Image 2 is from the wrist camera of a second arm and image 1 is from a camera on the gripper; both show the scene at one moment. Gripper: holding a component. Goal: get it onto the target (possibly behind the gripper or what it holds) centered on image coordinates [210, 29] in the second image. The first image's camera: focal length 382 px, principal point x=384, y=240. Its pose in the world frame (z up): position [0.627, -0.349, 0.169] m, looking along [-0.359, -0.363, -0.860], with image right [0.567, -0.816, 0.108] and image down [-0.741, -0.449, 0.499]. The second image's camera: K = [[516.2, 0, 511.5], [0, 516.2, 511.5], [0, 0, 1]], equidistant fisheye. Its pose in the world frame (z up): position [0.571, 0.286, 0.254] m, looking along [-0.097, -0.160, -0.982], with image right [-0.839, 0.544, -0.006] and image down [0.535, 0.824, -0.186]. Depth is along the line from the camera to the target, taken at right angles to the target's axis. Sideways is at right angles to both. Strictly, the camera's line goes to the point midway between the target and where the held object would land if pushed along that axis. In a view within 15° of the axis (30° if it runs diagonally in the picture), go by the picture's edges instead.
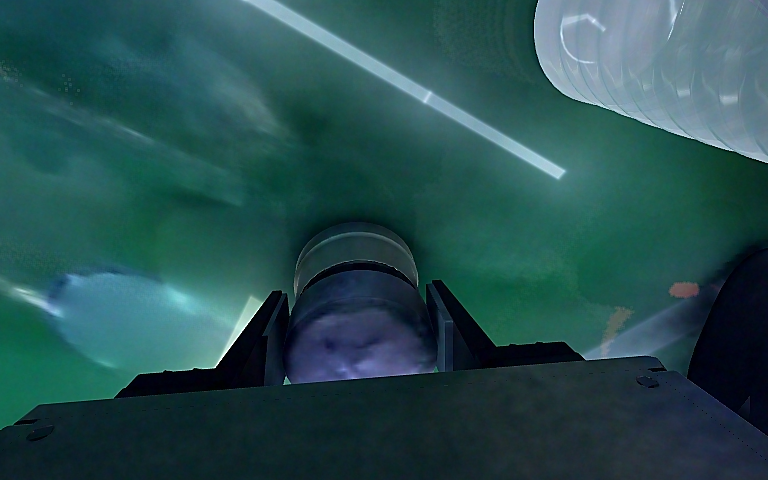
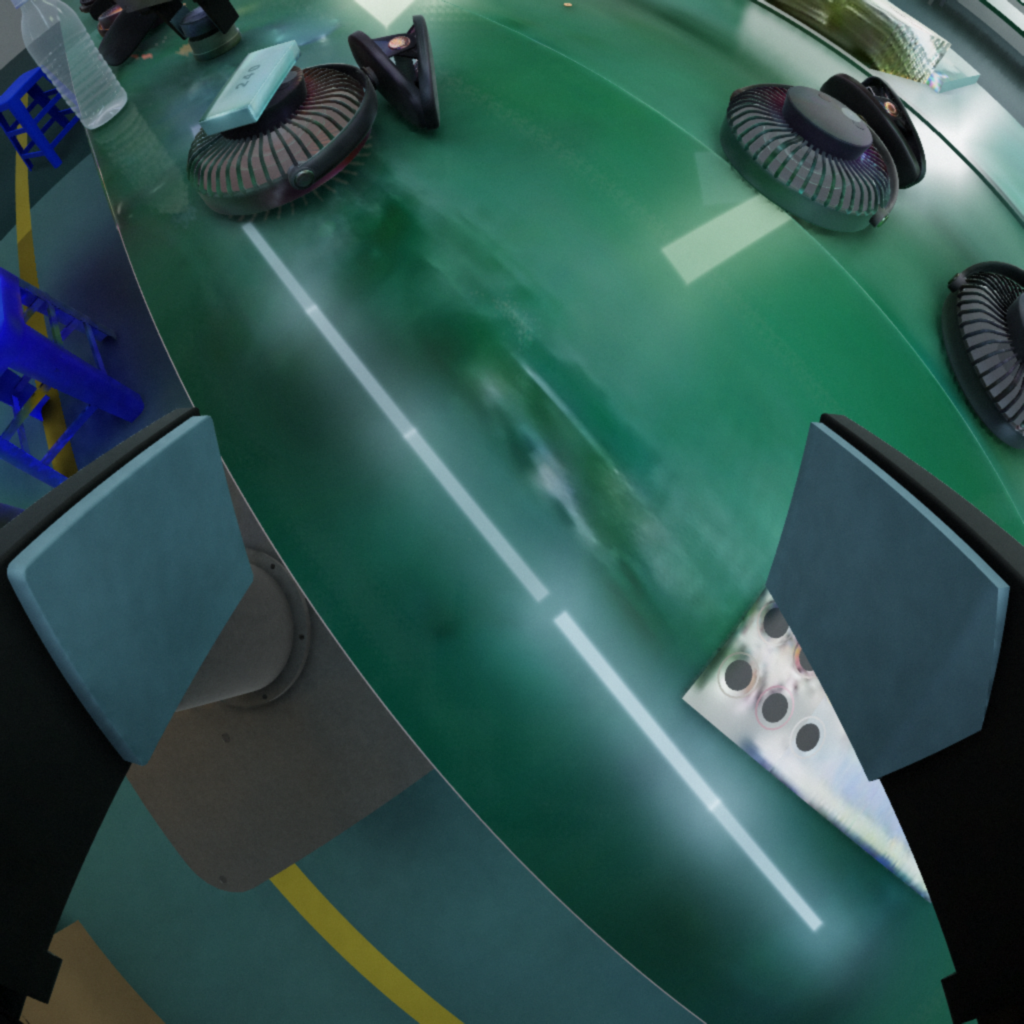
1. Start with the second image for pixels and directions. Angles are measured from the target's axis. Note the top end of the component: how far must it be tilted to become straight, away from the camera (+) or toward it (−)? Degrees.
2°

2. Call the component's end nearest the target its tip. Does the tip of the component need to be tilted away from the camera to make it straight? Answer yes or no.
no

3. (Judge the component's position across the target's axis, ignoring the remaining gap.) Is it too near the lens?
No

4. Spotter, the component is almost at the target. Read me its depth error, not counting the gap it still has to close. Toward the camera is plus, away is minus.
-1.6 mm

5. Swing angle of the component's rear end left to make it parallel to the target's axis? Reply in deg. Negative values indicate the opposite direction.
0
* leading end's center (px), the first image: x=360, y=328
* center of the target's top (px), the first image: x=359, y=311
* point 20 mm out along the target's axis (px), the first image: x=361, y=343
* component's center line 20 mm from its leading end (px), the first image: x=361, y=362
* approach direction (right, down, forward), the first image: [-0.11, -0.50, 0.86]
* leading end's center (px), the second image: x=209, y=23
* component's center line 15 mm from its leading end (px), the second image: x=204, y=14
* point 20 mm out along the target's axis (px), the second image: x=204, y=17
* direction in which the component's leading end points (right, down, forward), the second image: [-0.02, 0.16, 0.99]
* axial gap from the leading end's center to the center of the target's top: 8.4 mm
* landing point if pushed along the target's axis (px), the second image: x=211, y=28
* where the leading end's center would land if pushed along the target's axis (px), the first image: x=359, y=315
